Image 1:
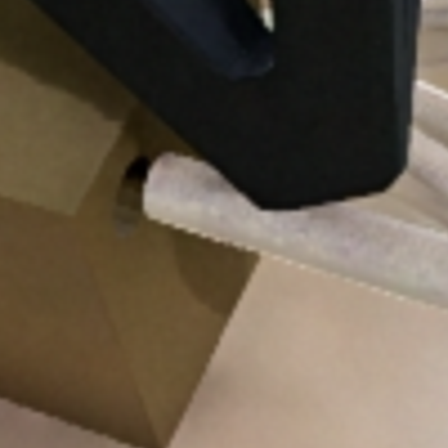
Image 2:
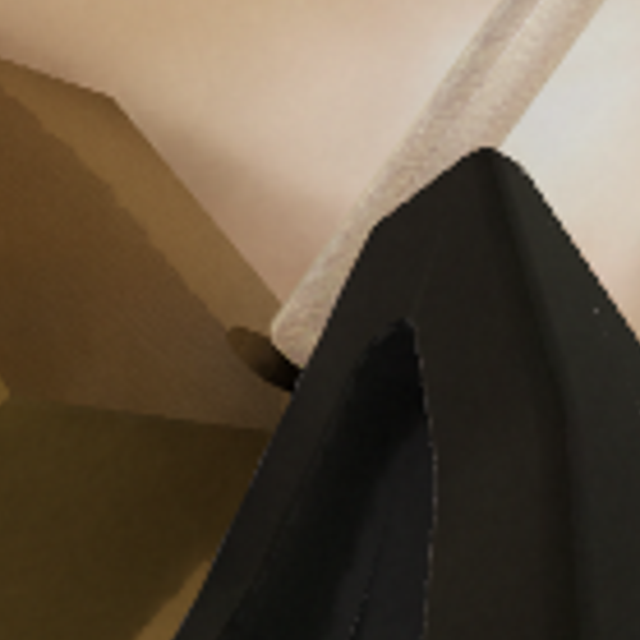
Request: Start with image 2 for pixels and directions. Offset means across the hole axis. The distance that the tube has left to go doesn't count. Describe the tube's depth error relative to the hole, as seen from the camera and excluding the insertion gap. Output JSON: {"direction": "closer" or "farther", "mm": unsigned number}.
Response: {"direction": "closer", "mm": 2.0}
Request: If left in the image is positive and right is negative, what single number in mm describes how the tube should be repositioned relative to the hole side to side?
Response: +1.7 mm
